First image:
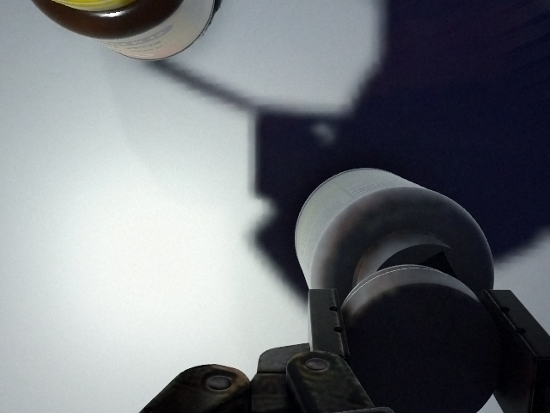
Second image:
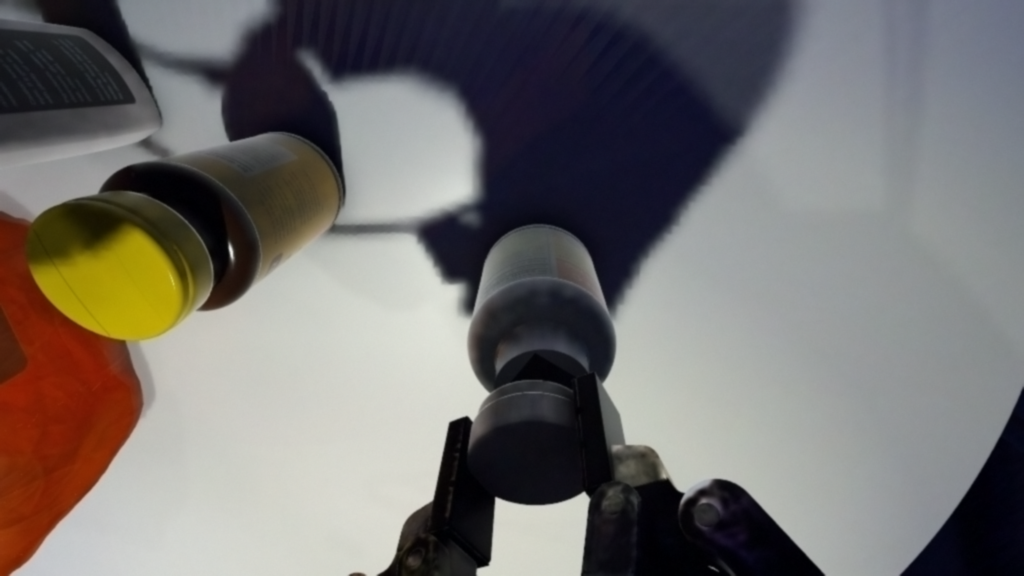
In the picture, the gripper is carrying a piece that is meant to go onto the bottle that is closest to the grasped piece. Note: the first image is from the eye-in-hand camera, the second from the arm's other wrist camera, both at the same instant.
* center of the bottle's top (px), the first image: (425, 303)
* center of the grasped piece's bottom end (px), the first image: (406, 331)
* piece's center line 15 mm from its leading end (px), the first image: (417, 359)
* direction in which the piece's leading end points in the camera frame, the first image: [0.02, -0.25, 0.97]
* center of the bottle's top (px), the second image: (542, 390)
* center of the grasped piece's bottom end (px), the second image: (533, 421)
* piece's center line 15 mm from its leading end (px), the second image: (533, 461)
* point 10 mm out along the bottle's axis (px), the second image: (543, 411)
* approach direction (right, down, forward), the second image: [0.04, -0.43, 0.90]
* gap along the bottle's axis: 5.5 mm
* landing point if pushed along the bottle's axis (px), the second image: (533, 409)
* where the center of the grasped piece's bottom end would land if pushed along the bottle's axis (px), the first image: (401, 324)

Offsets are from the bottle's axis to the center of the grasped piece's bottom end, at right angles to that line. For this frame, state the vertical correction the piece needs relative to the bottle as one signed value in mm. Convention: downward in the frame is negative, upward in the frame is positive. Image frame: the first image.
+5.7 mm

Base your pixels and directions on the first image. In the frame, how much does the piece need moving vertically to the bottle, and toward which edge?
5.7 mm, toward the top edge

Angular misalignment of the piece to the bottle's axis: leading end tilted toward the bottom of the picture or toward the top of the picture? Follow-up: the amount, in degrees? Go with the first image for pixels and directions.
up, 6.1 deg

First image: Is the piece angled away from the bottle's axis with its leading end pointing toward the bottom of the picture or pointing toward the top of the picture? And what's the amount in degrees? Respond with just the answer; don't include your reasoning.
up, 6.1 deg

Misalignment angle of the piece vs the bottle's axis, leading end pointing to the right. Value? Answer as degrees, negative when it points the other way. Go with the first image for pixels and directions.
3.4

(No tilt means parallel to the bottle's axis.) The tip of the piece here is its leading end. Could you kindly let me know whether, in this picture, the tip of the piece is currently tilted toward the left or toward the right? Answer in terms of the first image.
The tip is tilted toward the right.

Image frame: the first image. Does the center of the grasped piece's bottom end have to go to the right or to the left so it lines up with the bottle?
right

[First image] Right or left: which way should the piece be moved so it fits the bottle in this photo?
right
